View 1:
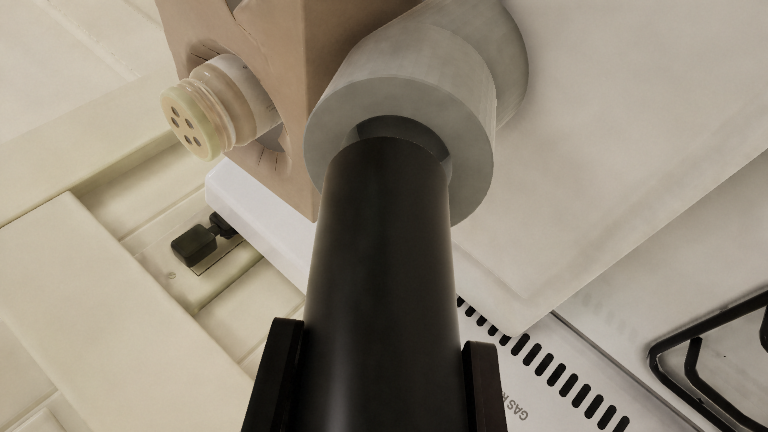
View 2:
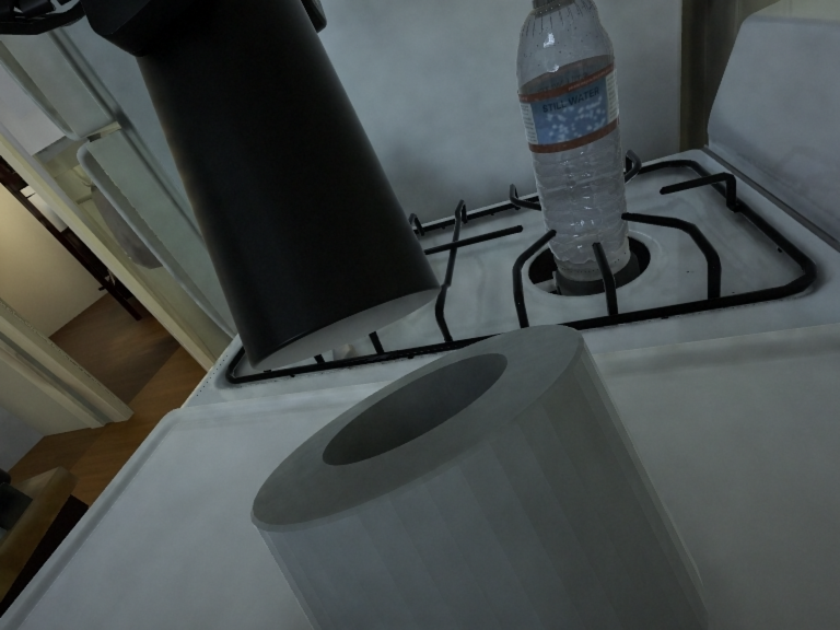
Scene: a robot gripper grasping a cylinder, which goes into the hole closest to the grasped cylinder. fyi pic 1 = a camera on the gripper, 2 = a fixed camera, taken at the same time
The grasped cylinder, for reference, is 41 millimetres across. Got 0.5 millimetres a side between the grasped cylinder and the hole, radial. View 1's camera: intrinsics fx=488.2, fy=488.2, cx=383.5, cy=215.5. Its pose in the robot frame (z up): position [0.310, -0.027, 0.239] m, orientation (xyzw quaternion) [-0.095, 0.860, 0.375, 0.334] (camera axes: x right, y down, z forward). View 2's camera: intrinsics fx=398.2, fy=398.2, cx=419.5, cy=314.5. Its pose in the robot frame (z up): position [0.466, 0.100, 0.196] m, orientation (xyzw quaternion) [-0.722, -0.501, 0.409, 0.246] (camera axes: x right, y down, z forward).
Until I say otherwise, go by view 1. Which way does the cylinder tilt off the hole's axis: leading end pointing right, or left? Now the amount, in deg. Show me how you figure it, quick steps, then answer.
Leading end at (385, 186)
50 mm back along its center line: (379, 310)
If it were straight, that would be at (348, 303)
The difference has a component of 31.5 px right
At about 3.88 px/mm, that's 31.5 / 3.88 = 8.1 mm
Its tail end leans asin(8.1 / 50) = 9° that way, so its leading end points left
So: 9 deg left

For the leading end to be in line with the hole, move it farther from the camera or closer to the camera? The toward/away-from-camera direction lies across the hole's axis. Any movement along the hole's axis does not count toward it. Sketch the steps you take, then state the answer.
View 1: leading end at (385, 186), hole at (394, 166)
View 2: leading end at (353, 332), hole at (414, 402)
Let g be the gap along the axis, d the offset away from view 1's camera, and s the offset to the right in view 1
s ≈ -0.8 mm
In view 1 it looks 7.4 mm out along the axis: 0.59 g + 0.81 d = 7.4
In view 2 it looks 18.6 mm out along the axis: 0.97 g - 0.11 d + 0.21 s = 18.6
Solving: g = 18.8 mm, d = -4.6 mm
So: farther
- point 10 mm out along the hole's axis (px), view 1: (389, 182)
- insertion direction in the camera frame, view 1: [0.19, -0.64, 0.74]
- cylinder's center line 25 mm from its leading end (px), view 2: (307, 226)
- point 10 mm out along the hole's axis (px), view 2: (392, 360)
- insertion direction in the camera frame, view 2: [0.46, 0.89, 0.05]
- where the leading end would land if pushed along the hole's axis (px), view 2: (395, 411)
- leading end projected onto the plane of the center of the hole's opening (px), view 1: (395, 155)
